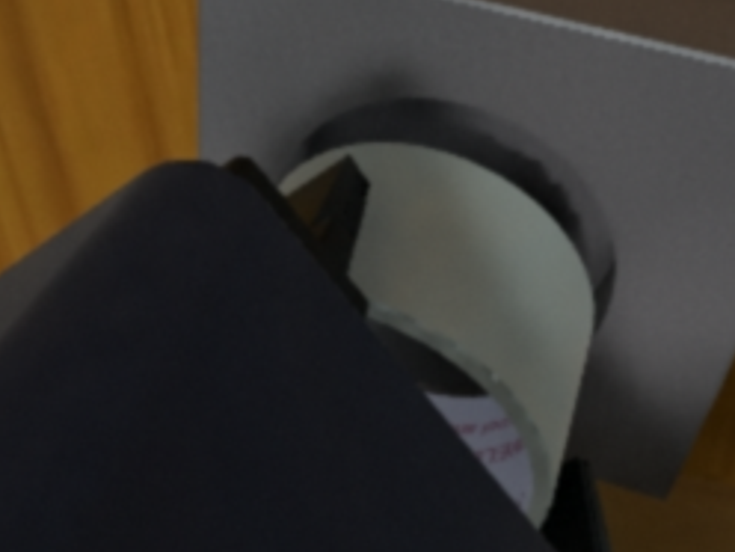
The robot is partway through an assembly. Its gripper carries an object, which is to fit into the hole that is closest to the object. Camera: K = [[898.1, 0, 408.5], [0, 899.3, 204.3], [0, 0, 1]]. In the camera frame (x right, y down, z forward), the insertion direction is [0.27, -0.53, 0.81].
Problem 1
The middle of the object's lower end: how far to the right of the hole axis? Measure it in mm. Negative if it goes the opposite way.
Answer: -1
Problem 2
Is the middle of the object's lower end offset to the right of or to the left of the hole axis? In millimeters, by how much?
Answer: left, 1 mm
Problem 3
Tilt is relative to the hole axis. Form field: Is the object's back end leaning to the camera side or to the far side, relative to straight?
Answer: The back end leans 5° to the far side.
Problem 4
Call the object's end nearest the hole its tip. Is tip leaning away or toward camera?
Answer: toward
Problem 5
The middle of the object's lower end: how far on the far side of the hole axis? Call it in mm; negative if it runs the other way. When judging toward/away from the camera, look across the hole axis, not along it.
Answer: 1
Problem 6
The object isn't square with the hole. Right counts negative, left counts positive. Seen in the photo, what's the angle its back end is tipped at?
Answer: 2°
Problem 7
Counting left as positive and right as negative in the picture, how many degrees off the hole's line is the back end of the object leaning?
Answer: 2°
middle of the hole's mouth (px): (435, 257)
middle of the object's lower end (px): (420, 287)
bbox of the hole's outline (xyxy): [272, 98, 615, 389]
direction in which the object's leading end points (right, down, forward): [0.32, -0.59, 0.74]
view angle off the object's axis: 46 degrees
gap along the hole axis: 12 mm
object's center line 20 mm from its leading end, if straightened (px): (397, 341)
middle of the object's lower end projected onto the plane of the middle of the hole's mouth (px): (432, 259)
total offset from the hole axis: 1 mm
